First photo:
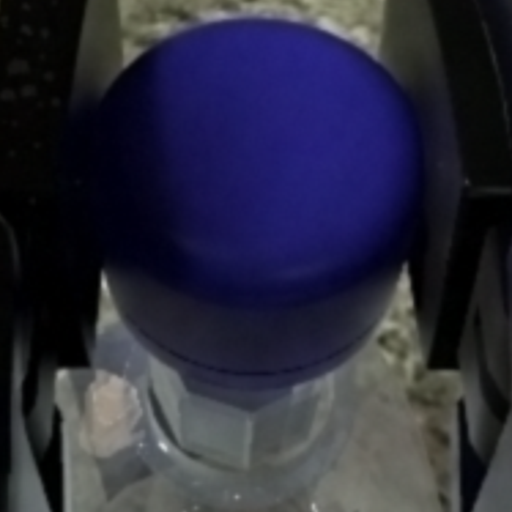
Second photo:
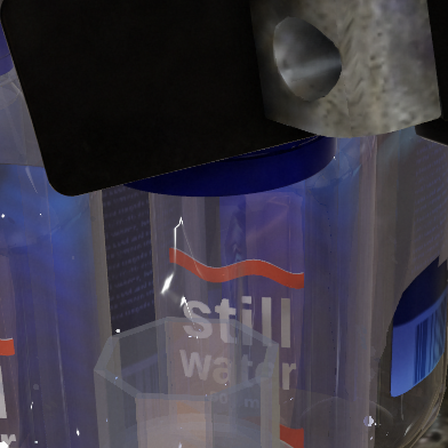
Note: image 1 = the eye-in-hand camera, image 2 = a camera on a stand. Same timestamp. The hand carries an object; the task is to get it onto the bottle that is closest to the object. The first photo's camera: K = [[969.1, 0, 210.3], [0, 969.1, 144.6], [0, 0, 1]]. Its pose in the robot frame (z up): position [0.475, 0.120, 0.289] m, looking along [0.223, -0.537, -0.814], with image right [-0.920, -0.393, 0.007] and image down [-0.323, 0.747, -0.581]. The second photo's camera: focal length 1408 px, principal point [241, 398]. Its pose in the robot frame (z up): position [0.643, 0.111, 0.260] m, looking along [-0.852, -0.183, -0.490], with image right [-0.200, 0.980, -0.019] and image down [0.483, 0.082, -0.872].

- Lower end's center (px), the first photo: [250, 251]
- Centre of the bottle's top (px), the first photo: [243, 330]
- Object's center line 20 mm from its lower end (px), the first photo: [257, 132]
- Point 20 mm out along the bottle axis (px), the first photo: [250, 251]
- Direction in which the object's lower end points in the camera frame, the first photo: [0.01, 0.58, 0.81]
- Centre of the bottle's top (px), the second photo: [187, 356]
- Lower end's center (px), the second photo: [211, 150]
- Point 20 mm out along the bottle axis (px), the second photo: [181, 207]
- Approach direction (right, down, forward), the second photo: [0.02, 0.87, 0.49]
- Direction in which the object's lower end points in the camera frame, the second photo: [0.02, 0.87, 0.50]
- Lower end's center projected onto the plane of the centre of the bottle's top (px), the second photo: [217, 354]
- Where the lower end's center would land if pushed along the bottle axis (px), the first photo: [241, 359]
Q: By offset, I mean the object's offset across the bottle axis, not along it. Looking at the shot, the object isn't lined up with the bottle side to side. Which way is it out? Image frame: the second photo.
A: Right
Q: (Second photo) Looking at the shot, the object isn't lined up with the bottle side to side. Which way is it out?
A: Right
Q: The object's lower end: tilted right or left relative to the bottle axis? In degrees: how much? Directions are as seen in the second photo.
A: 0°
